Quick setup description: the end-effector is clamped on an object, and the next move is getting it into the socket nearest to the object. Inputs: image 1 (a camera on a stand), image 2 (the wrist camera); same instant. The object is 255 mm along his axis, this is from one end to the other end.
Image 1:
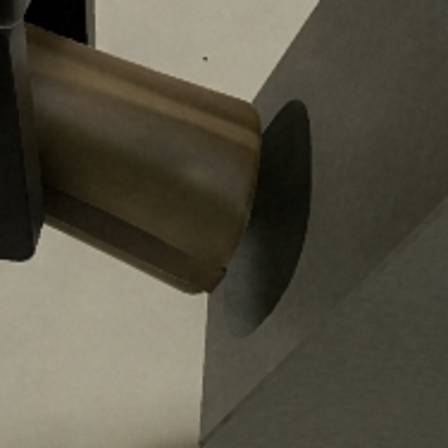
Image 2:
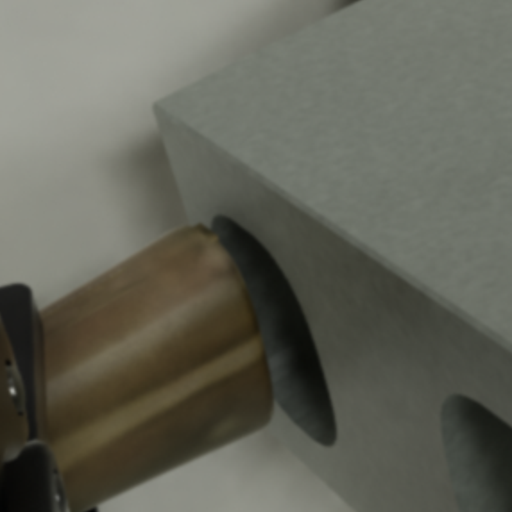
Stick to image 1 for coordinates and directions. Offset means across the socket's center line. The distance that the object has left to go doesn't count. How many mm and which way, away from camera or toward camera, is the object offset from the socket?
4.1 mm away from the camera.
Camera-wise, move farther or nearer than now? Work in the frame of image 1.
Nearer
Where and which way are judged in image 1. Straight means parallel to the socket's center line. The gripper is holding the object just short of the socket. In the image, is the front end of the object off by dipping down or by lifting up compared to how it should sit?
down
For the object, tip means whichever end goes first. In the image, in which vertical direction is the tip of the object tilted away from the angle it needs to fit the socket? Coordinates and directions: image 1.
Down
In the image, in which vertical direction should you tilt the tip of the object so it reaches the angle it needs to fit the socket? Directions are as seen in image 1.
Up
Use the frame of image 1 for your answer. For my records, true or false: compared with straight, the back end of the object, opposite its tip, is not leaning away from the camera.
False
